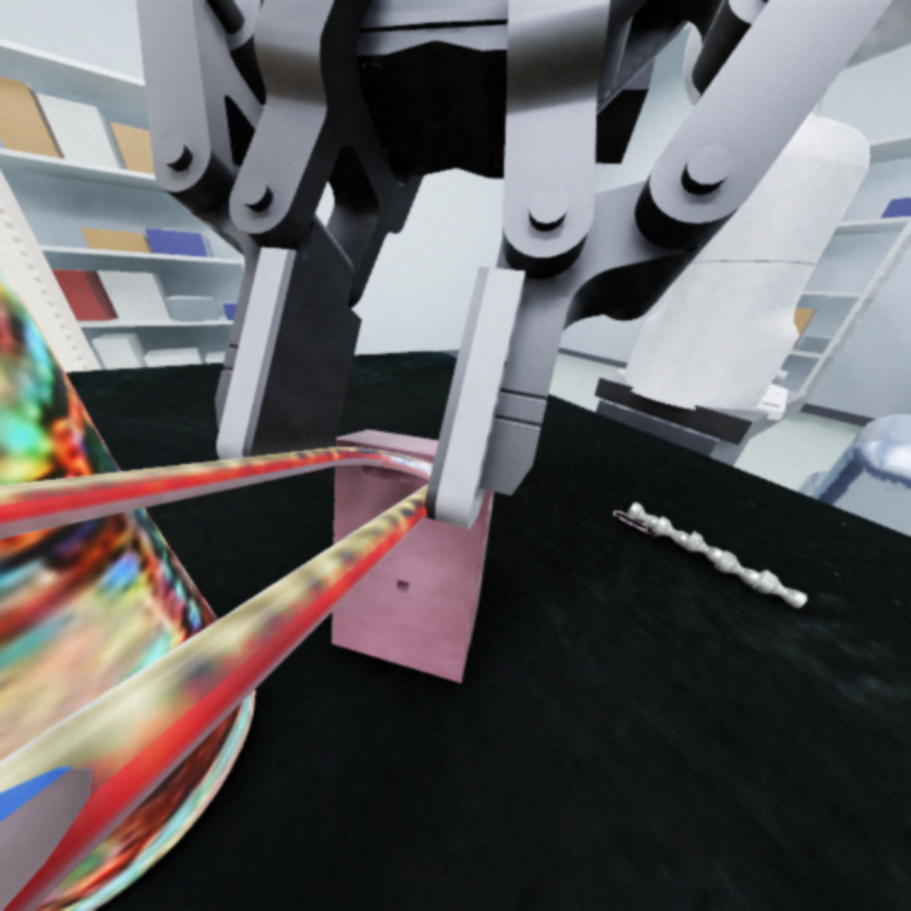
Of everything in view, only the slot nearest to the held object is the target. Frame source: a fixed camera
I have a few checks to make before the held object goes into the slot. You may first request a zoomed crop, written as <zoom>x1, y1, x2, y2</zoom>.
<zoom>40, 290, 470, 720</zoom>
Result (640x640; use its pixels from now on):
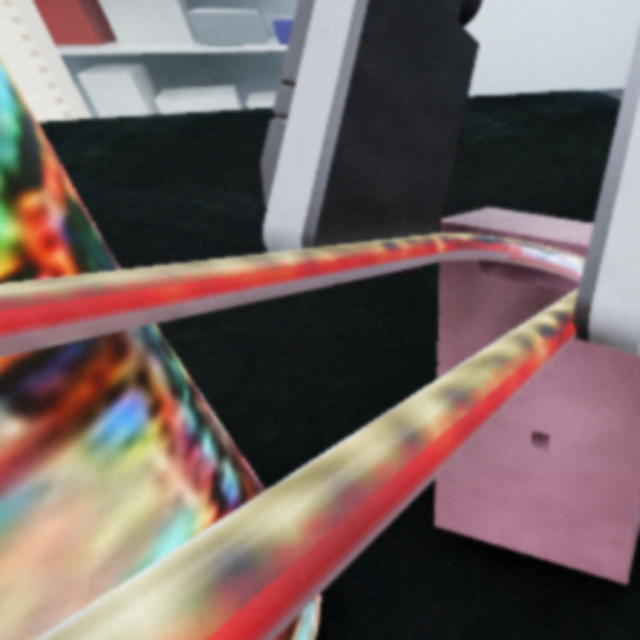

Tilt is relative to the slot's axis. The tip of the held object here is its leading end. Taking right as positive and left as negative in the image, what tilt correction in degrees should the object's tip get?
2°

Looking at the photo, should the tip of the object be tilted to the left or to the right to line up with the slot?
To the right.

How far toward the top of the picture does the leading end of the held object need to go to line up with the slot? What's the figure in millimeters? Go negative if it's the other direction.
-5

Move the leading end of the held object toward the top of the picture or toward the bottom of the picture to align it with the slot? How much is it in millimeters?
5 mm down

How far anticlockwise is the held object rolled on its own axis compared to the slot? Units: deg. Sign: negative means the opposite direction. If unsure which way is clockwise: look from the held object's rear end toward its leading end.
-4

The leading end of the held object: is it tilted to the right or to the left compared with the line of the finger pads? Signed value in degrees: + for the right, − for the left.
-2

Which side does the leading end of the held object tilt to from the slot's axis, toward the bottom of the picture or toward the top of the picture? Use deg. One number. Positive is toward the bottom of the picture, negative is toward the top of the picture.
6

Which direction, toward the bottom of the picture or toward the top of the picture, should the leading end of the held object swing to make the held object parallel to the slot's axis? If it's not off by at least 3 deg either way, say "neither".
Up

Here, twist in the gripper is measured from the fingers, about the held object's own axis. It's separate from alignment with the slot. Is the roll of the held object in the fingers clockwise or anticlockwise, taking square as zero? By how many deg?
2 deg clockwise

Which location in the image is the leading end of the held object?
[548, 256]

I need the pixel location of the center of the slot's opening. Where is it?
[554, 274]

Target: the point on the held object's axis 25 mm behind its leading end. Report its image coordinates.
[480, 282]

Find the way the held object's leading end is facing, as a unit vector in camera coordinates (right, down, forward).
[0.17, -0.10, 0.98]

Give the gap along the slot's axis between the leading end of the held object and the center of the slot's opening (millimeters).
5

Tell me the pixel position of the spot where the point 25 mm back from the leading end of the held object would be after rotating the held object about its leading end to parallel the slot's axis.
[474, 304]

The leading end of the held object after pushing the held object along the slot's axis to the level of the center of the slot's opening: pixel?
[558, 249]

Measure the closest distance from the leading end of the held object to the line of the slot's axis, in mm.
5
